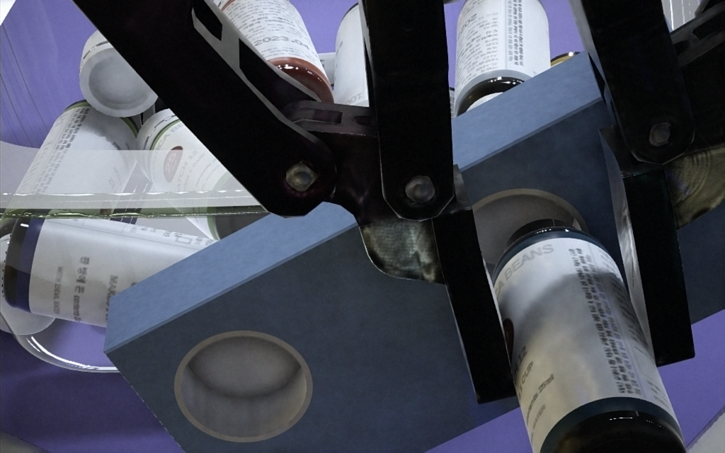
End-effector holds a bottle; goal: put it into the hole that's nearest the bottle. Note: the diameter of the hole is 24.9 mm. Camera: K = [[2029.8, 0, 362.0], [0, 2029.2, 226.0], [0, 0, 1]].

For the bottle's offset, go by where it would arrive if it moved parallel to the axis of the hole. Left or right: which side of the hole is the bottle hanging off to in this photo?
right
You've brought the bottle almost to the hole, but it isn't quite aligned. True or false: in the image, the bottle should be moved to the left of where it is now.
True
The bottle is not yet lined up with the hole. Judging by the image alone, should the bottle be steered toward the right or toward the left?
Toward the left
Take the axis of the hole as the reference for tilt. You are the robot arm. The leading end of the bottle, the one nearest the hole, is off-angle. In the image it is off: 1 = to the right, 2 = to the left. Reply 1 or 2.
2
